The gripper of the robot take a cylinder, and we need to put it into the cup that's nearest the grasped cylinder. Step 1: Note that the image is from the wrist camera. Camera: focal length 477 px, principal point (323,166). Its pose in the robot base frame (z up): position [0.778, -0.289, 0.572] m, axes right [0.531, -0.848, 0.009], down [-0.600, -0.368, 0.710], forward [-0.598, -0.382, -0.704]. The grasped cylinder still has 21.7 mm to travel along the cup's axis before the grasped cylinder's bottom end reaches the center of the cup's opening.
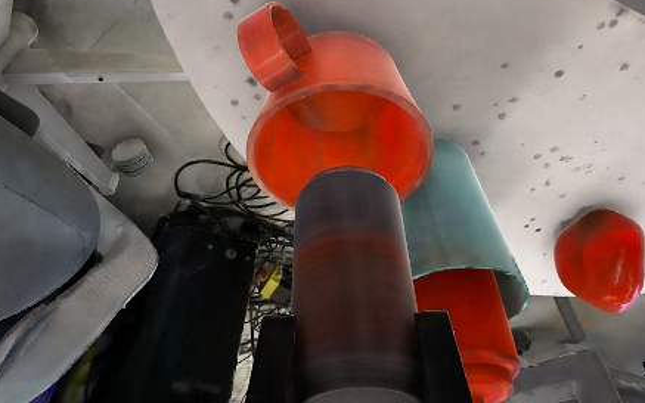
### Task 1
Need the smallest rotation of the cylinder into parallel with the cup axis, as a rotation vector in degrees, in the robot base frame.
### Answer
[0, 0, 0]

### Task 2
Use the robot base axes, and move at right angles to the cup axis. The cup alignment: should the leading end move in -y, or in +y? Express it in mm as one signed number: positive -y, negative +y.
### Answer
4

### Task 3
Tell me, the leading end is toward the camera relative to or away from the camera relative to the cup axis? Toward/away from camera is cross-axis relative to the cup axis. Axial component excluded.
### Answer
Toward

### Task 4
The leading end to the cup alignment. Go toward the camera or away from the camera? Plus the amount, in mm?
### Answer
Away, 8 mm

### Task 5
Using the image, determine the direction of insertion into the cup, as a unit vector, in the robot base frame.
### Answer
[0.00, 0.00, -1.00]

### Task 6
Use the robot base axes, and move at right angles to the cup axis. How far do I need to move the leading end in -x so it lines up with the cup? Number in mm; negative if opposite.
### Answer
7

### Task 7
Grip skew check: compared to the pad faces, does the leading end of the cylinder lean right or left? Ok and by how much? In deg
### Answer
Left, 2 degrees

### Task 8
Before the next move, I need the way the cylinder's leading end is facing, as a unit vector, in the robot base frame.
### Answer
[-0.01, 0.00, -1.00]
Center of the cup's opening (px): (339,161)
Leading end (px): (346,196)
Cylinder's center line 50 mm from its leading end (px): (358,390)
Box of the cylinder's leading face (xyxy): [300, 163, 392, 225]
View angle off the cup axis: 45 degrees
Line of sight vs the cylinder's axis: 49 degrees
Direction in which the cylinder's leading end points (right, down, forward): [-0.01, -0.71, 0.71]
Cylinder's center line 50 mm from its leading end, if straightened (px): (357,390)
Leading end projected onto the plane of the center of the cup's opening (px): (343,142)
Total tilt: 0 degrees
